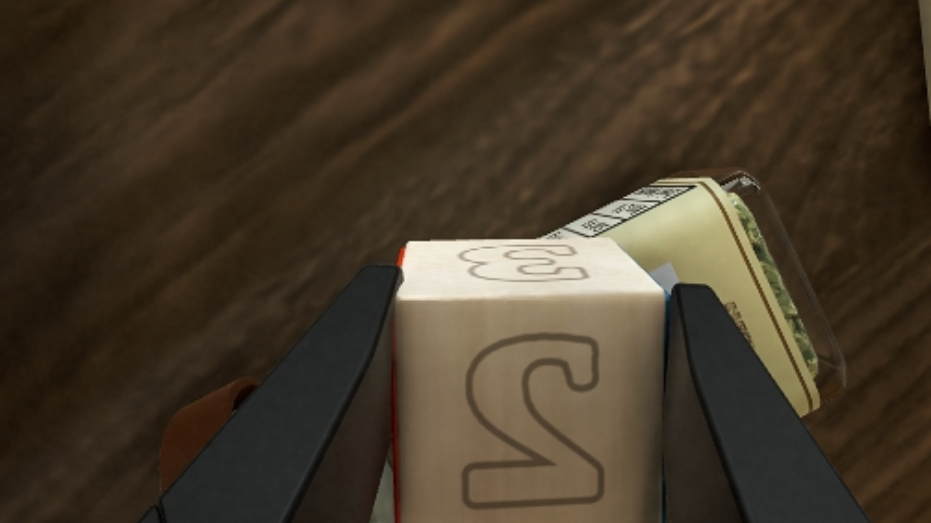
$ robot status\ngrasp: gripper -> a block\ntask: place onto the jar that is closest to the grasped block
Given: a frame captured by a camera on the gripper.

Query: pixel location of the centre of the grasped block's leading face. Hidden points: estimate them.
(511, 336)
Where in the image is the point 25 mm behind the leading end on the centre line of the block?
(525, 403)
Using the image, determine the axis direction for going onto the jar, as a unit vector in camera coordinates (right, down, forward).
[-0.09, -0.01, 1.00]
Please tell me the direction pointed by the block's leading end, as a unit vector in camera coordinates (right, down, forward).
[-0.11, -0.13, 0.99]
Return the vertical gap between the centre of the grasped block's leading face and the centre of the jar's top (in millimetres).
4.1 mm
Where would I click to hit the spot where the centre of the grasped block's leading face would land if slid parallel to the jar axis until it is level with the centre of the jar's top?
(510, 331)
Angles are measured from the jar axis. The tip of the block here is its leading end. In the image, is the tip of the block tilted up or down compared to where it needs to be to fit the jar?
up
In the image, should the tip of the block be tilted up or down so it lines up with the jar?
down
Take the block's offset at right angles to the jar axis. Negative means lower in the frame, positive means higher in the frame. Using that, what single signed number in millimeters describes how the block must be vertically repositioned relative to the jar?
-12.4 mm
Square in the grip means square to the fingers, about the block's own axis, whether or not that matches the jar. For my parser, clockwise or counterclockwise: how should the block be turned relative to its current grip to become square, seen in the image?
clockwise
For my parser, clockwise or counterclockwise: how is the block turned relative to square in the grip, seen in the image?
counterclockwise
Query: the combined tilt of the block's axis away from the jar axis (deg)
7°
